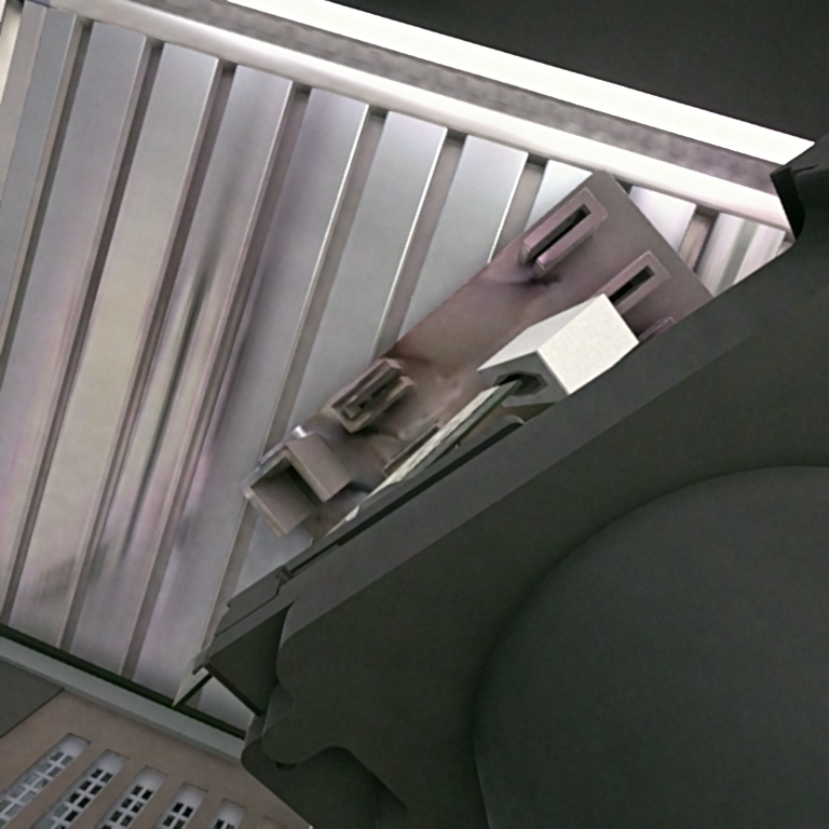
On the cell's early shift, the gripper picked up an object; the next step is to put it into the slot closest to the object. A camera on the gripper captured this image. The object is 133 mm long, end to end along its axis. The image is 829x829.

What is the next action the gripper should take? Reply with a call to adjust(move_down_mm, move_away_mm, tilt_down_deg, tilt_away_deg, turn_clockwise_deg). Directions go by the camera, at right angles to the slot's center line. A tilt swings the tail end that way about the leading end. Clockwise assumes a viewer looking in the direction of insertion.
adjust(3.1, 11.1, -3, 6, 0)

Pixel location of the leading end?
(499, 388)

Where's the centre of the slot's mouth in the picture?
(517, 384)

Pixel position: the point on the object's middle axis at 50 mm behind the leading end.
(397, 483)

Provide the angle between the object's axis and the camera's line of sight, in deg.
64.4 deg

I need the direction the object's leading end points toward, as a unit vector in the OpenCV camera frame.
[0.71, -0.64, 0.29]

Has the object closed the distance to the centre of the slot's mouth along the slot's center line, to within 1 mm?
no

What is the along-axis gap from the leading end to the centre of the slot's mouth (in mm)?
10.3 mm

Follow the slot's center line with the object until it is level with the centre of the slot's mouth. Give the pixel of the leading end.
(520, 370)

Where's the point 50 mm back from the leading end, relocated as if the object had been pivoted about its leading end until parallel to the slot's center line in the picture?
(391, 479)

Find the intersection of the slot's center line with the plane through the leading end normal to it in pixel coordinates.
(497, 401)
